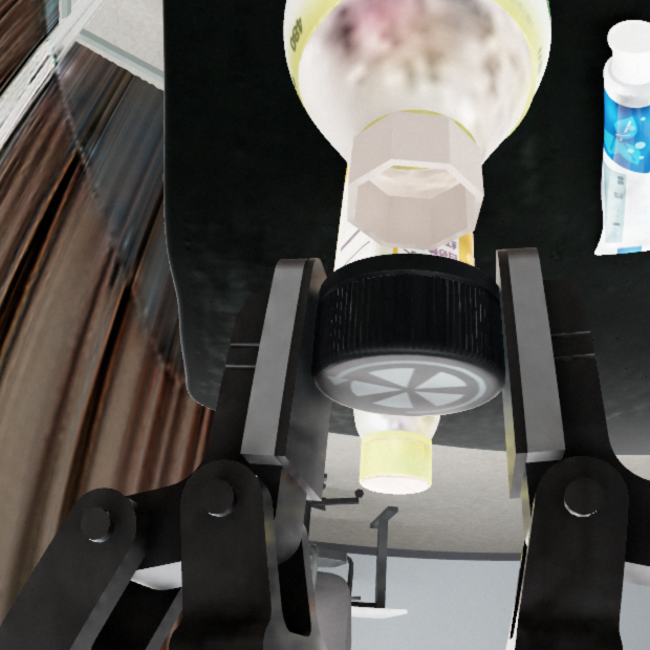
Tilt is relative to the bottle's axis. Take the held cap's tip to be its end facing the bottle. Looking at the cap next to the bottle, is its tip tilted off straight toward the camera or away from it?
Its tip is tilted off toward the camera.

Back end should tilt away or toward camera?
toward

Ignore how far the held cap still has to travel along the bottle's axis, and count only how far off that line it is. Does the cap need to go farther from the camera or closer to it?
Closer to the camera, by 6.1 mm.

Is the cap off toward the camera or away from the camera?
away from the camera
